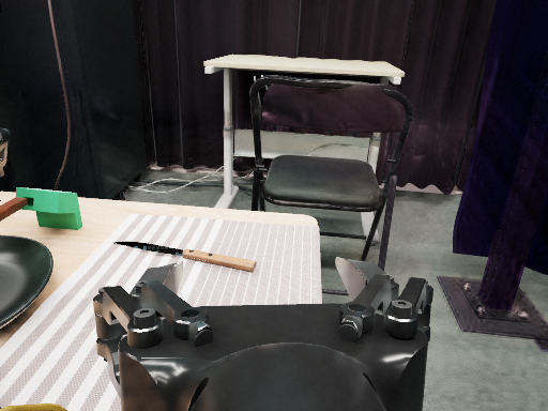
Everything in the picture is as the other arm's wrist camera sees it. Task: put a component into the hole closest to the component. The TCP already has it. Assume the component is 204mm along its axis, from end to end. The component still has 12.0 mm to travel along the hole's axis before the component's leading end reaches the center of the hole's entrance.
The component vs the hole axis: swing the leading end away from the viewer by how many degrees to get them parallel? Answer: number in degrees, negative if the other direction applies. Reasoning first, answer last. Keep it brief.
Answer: Leading end at [20, 201]
30 mm back along its center line: [7, 209]
If it were straight, that would be at [3, 200]
The difference has a component of 2.3 px toward the viewer
At about 0.77 px/mm, that's 2.3 / 0.77 = 3.0 mm
Its back end leans asin(3.0 / 30) = 6° that way, so its leading end points away from the viewer
Final answer: -6

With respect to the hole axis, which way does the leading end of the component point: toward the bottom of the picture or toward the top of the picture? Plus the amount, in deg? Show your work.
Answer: Leading end at [20, 201]
30 mm back along its center line: [7, 209]
If it were straight, that would be at [3, 200]
The difference has a component of 8.3 px toward the bottom of the picture
At about 0.81 px/mm, that's 8.3 / 0.81 = 10.2 mm
Its back end leans asin(10.2 / 30) = 20° that way, so its leading end points toward the top of the picture
Final answer: up, 20 degrees

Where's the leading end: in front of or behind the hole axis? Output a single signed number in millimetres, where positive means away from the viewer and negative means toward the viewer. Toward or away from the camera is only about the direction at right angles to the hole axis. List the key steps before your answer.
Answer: Leading end at [20, 201], hole at [27, 201]
Gap along the axis ≈ 12.0 mm
Pushed straight in, it lands at [27, 201]
Its miss has a component of 0.0 px away from the viewer
Scale that way ≈ 0.71 px/mm
Offset = 0.0 / 0.71 = 0.0 mm
Final answer: 0.0
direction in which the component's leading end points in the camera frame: [-0.03, -0.34, 0.94]
